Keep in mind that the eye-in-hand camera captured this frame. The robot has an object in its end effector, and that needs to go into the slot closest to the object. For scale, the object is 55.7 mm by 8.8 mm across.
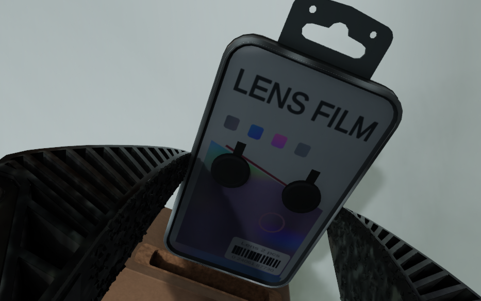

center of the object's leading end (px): [223, 265]
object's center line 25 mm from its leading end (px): [243, 225]
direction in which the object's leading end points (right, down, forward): [-0.35, 0.82, 0.45]

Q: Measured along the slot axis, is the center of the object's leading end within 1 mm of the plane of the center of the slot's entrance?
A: no
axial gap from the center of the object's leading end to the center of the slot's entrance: 11 mm
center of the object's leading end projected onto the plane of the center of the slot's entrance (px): [214, 283]
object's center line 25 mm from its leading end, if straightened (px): [245, 219]
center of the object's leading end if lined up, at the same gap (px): [220, 259]

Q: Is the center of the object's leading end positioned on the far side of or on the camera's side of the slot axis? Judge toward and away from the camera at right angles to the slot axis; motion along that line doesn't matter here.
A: camera's side

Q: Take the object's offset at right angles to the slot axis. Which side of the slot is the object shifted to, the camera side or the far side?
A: The camera side, 2 mm.

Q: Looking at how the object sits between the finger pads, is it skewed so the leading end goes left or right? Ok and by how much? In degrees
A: 1° left

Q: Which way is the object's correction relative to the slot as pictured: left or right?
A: Left

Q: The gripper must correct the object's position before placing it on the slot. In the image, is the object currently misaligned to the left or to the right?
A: To the right

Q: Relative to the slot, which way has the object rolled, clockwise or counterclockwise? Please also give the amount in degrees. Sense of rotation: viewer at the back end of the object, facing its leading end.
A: 1° counterclockwise

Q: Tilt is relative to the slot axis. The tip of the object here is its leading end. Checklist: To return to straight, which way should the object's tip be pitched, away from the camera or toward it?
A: The tip should be pitched 9° toward the camera.

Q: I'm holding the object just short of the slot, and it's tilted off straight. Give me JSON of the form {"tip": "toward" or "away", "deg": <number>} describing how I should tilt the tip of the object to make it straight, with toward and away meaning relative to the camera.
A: {"tip": "toward", "deg": 9}
